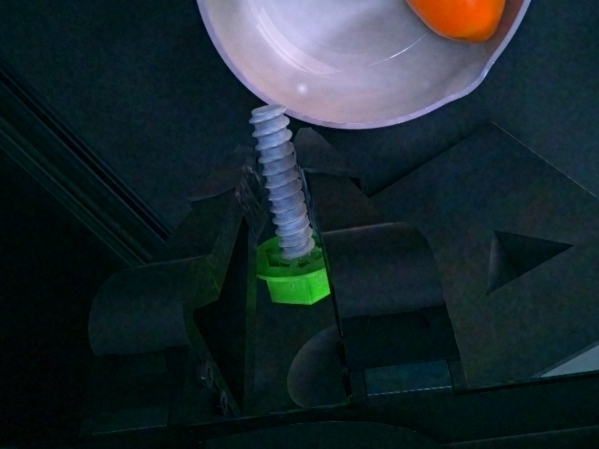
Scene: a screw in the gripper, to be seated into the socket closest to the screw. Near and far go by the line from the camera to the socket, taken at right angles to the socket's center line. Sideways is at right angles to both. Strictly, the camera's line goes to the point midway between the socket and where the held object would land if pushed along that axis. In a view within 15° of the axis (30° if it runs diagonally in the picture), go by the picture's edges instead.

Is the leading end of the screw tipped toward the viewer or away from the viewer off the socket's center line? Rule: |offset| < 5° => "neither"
neither
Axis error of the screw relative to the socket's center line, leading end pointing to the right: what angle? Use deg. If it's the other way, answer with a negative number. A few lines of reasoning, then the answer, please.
Leading end at (305, 284)
50 mm back along its center line: (273, 140)
If it were straight, that would be at (214, 171)
The difference has a component of 66.2 px to the right
At about 3.4 px/mm, that's 66.2 / 3.4 = 19.5 mm
Its rear end leans asin(19.5 / 50) = 23° that way, so its leading end points to the left
So: -23
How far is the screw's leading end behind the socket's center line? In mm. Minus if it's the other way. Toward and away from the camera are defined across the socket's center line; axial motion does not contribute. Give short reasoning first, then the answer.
Leading end at (305, 284), socket at (329, 363)
Gap along the axis ≈ 27.8 mm
Pushed straight in, it lands at (346, 336)
Its miss has a component of 9.6 px away from the viewer
Scale that way ≈ 1.89 px/mm
Offset = 9.6 / 1.89 = 5.1 mm
So: 5.1
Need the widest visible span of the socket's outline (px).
103
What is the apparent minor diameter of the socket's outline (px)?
68
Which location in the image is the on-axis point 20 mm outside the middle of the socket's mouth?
(298, 327)
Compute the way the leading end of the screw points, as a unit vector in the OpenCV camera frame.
[0.19, 0.90, 0.39]
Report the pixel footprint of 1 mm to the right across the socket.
2.9
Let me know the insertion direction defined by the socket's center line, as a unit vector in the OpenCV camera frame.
[0.53, 0.71, 0.47]
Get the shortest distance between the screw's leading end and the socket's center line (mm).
11.8
